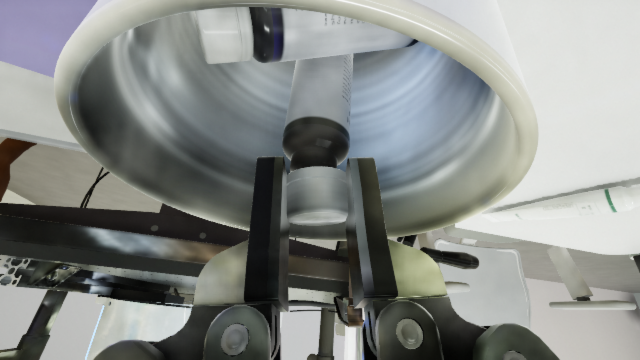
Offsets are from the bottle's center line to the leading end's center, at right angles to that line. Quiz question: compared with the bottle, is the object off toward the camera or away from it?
Toward it
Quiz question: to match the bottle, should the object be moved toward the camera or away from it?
Away from it
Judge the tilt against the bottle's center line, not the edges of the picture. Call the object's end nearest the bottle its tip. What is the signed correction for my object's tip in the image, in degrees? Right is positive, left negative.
7°
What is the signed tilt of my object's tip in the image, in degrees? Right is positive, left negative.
-7°
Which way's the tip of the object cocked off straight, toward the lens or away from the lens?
Toward
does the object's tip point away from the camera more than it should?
no
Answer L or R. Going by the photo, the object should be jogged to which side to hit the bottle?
L
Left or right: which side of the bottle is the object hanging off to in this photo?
right
